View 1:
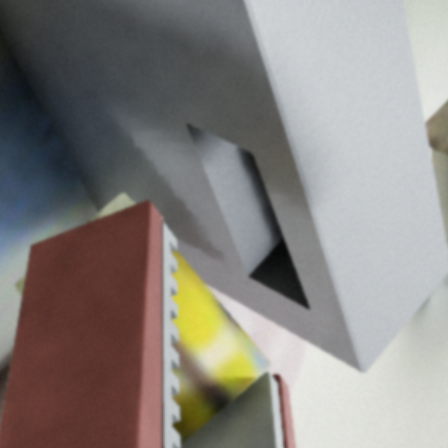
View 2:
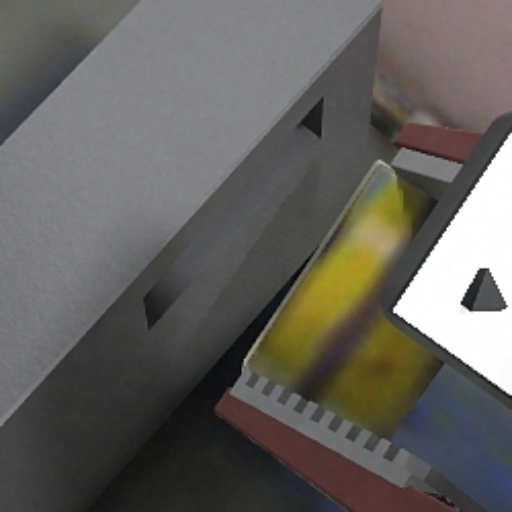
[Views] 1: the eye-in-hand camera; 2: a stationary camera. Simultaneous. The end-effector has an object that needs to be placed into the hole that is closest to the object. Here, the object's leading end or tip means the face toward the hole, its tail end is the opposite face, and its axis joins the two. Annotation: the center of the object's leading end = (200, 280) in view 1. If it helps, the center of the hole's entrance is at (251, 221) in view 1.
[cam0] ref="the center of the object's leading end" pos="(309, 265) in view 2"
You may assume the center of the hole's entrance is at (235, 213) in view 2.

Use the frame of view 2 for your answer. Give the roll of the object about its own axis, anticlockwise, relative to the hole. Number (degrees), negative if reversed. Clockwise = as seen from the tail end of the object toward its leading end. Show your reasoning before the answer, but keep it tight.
Across its leading end, its midline runs from (240, 369) to (379, 160)
Matched to the hole, that would run from (244, 369) to (371, 166)
So it's rolled about 24° anticlockwise
Final answer: +24
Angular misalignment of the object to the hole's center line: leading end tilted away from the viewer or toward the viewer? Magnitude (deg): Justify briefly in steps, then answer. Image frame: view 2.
If it were straight, the object would be seen about 78° from end-on
It's seen about 94° from end-on
Its tail end leans 94 - 78 = 16° away from the viewer, so its leading end points toward the viewer
Final answer: Toward, 16°
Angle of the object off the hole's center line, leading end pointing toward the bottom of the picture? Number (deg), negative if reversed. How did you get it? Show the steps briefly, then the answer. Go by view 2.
Leading end at (309, 265)
10 mm back along its center line: (370, 305)
If it were straight, that would be at (366, 309)
The difference has a component of 5.2 px toward the top of the picture
At about 7.32 px/mm, that's 5.2 / 7.32 = 0.7 mm
Its tail end leans asin(0.7 / 10) = 4° that way, so its leading end points toward the bottom of the picture
Final answer: +4
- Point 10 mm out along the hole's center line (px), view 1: (210, 265)
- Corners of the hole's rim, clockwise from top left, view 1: (185, 122), (255, 154), (310, 310), (248, 276)
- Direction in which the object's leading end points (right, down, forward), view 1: [0.75, -0.66, 0.06]
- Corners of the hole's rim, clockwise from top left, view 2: (323, 95), (321, 138), (148, 331), (142, 295)
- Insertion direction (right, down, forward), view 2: [-0.76, -0.58, 0.29]
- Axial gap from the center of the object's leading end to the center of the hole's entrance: 12.8 mm
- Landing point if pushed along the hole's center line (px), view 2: (237, 211)
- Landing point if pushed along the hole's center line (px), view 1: (252, 223)
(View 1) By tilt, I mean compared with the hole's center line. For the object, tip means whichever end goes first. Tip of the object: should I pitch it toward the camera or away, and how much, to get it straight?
Away, 16°
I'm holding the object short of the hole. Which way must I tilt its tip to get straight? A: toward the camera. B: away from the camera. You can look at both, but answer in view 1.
B
